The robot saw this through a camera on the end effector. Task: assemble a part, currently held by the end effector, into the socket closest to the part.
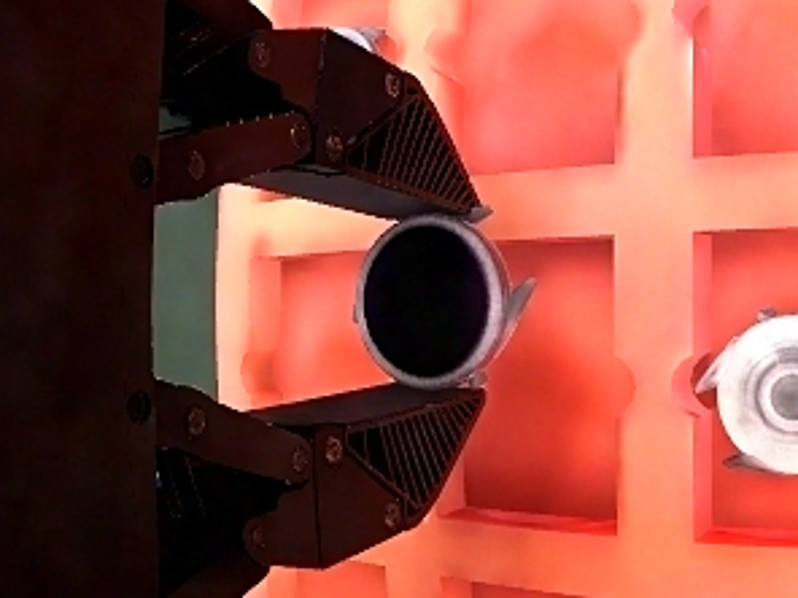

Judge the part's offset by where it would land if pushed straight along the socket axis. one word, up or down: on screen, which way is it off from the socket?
up

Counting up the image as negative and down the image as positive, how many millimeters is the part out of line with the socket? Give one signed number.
-24 mm

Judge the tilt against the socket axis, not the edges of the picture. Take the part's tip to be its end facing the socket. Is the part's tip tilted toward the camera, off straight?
No.

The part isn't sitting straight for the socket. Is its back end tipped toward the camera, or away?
Toward

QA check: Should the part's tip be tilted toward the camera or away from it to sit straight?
The tip should be tilted 6.4° toward the camera.
